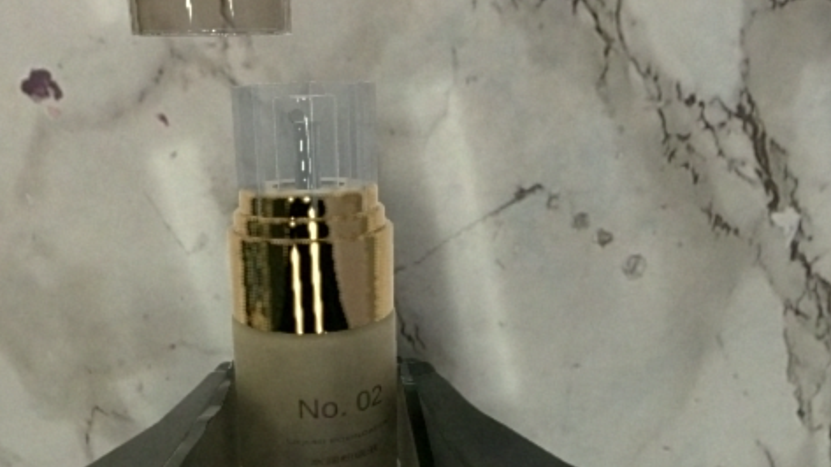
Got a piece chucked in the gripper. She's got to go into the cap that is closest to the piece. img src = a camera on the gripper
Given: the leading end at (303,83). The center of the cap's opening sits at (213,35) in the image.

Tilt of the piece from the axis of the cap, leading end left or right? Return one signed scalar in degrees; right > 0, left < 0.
0

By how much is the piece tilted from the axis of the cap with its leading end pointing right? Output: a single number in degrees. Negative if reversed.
0

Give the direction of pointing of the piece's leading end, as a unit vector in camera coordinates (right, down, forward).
[-0.03, -0.97, -0.22]

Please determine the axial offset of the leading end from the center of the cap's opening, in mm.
10 mm

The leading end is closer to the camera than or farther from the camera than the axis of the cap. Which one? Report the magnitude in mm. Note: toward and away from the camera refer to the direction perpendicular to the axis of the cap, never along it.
Unclear from this view: somewhere between 25 mm closer and 2 mm closer. I'd look again from closer, or from another side.

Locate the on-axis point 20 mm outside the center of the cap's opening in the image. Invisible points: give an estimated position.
(219,131)

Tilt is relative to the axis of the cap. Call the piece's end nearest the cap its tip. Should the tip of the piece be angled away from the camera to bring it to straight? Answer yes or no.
no

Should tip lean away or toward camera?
toward

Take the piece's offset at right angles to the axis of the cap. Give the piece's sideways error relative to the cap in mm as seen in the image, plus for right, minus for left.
+18 mm

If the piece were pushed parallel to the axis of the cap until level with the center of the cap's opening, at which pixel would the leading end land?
(302,31)

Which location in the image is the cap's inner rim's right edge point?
(287,34)

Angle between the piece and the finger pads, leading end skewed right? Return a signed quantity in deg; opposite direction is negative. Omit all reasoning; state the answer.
0

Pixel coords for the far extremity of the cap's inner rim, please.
(217,36)

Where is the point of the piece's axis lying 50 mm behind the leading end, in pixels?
(314,328)
